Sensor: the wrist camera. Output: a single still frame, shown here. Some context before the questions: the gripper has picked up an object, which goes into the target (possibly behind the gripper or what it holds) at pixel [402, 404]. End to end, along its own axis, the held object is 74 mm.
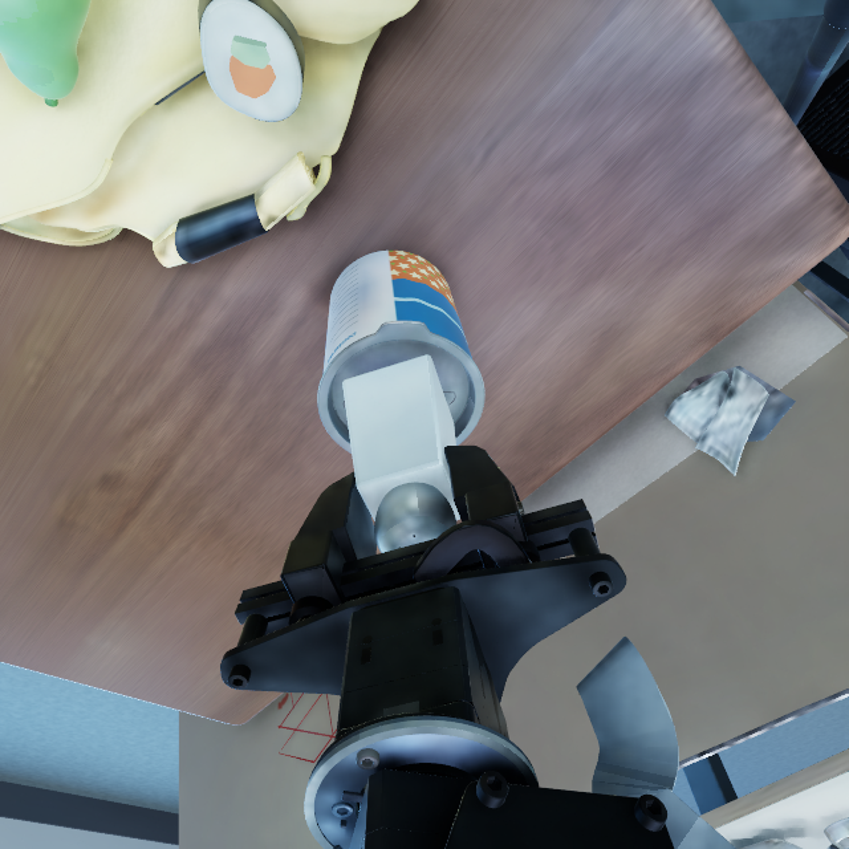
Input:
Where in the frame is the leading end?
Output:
(400, 402)
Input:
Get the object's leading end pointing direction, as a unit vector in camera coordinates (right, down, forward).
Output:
[-0.10, -0.62, 0.78]
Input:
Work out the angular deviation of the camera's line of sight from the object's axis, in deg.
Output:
36.8°
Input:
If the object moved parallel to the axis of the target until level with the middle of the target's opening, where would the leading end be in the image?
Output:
(399, 399)
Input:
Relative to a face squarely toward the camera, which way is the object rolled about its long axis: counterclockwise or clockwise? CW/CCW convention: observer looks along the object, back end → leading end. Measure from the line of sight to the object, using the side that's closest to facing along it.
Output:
Counterclockwise
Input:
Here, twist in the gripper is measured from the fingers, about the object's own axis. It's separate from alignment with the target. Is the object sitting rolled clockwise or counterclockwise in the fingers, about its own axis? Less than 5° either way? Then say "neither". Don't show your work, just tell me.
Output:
neither
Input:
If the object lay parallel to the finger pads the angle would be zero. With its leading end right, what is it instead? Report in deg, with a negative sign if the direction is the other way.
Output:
-0.1
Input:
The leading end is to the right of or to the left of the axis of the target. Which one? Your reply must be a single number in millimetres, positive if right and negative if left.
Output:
-1
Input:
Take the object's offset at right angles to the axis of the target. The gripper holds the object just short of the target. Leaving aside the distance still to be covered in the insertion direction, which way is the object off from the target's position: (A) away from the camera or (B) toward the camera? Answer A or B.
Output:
B
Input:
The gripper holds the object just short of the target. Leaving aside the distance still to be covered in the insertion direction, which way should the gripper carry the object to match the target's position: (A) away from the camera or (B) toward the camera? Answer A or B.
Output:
A
